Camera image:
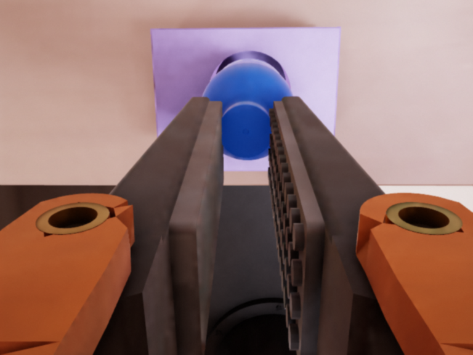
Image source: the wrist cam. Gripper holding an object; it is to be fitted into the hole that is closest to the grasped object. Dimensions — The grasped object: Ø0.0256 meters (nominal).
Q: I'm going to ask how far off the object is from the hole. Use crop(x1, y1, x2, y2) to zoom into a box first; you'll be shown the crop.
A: crop(170, 10, 330, 170)
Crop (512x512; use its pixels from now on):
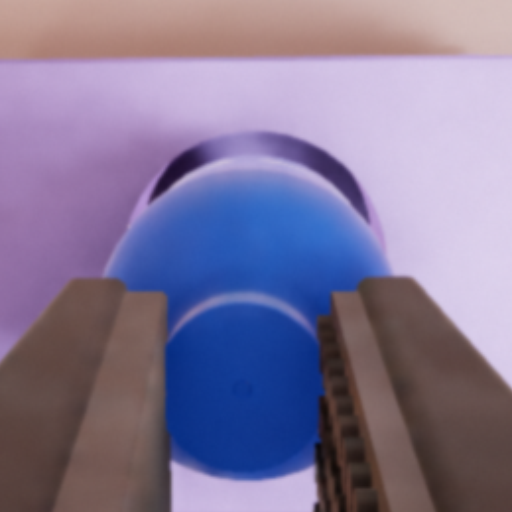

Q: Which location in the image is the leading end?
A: (252, 278)

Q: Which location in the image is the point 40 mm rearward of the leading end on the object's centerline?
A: (242, 386)

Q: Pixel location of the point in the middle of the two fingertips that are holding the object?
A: (242, 429)

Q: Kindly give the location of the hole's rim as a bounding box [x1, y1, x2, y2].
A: [122, 131, 386, 397]

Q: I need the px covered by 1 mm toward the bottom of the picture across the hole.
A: 9.8

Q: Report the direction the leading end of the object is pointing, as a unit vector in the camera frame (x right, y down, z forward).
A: [0.04, -0.36, 0.93]

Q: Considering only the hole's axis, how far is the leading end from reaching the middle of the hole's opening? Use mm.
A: Hard to tell when looking along the axis: probably 1 to 17 mm. A look from the side would settle it.

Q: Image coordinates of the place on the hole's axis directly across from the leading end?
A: (253, 279)

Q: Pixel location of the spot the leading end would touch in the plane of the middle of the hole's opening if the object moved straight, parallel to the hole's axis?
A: (253, 267)

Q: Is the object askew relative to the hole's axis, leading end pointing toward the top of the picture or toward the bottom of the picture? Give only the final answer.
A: Up

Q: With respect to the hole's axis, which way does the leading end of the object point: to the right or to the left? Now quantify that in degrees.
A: 0°
